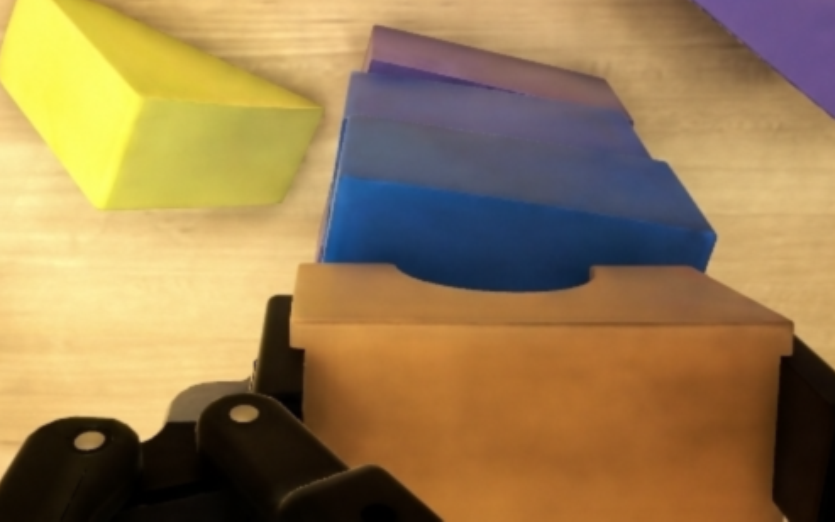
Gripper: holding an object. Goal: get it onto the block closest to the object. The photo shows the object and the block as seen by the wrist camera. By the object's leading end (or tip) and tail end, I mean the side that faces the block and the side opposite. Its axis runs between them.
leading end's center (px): (491, 357)
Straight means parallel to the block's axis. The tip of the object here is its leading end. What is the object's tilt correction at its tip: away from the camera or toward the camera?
The tip needs 15° toward the camera.
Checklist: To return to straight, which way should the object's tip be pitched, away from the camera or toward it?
The tip should be pitched 15° toward the camera.
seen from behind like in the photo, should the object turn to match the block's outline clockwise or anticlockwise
clockwise
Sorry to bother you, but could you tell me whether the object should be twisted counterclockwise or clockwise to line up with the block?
Clockwise
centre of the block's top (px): (487, 357)
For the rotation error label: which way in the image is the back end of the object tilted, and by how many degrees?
Right, 7°
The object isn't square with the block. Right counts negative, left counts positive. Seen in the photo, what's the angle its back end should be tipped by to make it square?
7°
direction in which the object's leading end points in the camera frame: [0.01, -0.14, 0.99]
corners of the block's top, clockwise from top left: (333, 171), (723, 230), (619, 516), (287, 464)
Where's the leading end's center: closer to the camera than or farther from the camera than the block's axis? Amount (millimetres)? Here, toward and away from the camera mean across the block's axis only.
12 mm closer
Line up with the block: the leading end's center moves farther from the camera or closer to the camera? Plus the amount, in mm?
12 mm farther
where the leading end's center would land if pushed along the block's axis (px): (482, 311)
